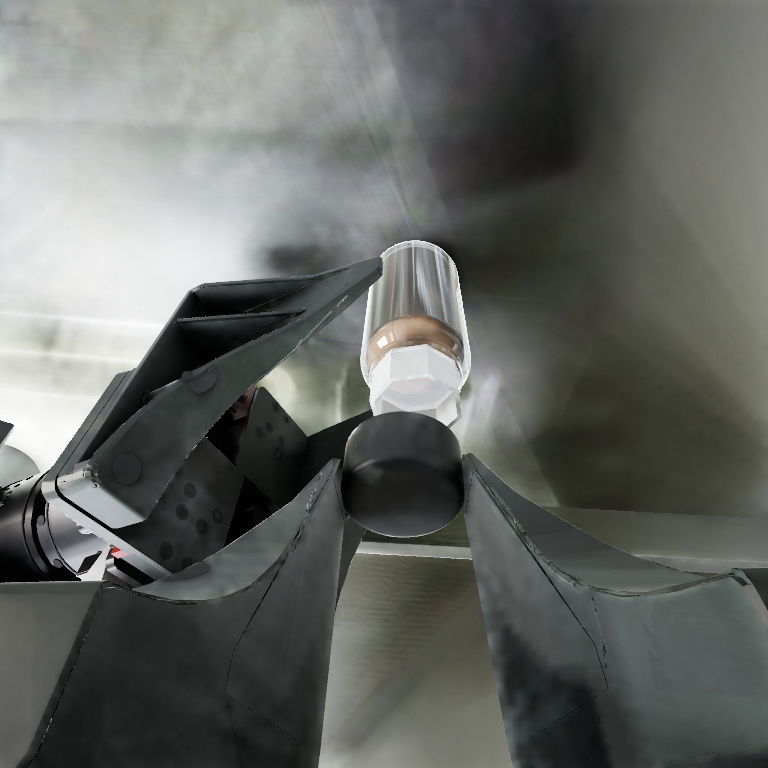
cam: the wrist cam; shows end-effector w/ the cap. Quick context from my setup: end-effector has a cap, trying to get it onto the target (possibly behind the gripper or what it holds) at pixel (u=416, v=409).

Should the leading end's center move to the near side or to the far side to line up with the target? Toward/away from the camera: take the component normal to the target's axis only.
Near side

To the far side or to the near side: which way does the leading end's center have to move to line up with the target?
Near side
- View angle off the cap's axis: 46°
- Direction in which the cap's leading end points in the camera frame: [0.05, -0.61, 0.79]
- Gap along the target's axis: 13.4 mm
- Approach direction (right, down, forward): [0.04, -0.65, 0.76]

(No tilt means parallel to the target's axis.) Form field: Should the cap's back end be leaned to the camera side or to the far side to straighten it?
The back end should be leaned 3° to the far side.
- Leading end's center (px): [402, 453]

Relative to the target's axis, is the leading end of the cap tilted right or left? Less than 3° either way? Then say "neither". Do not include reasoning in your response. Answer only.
neither
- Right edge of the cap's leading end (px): [460, 454]
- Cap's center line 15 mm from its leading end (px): [402, 490]
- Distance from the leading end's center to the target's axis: 8.0 mm
